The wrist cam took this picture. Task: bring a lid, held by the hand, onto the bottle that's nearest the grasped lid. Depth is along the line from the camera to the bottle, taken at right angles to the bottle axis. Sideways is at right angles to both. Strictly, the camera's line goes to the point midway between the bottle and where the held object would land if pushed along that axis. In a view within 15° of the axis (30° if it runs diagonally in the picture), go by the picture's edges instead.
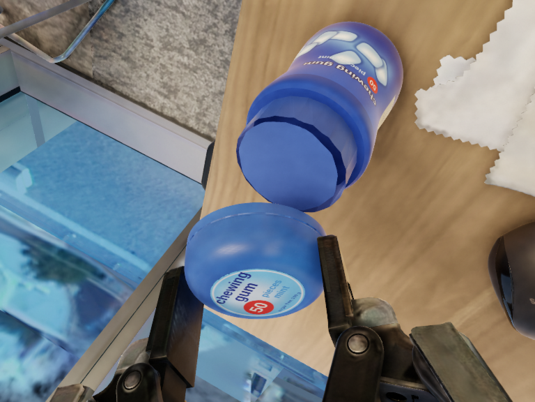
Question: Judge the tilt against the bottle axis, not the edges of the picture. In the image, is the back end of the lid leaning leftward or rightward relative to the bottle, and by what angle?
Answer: Rightward, 24°

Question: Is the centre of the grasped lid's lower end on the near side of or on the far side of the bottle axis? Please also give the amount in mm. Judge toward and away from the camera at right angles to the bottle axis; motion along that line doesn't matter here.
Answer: far side, 18.1 mm

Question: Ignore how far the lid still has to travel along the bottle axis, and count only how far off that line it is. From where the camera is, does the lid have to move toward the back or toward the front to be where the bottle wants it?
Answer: front
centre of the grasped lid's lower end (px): (258, 247)
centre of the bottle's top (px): (286, 169)
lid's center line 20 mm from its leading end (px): (257, 292)
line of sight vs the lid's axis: 54°
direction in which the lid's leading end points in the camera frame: [-0.01, -0.73, 0.68]
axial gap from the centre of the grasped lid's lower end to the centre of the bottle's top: 26.8 mm
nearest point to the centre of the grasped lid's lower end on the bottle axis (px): (258, 211)
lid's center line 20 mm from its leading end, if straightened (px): (234, 286)
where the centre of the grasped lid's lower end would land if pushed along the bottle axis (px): (283, 204)
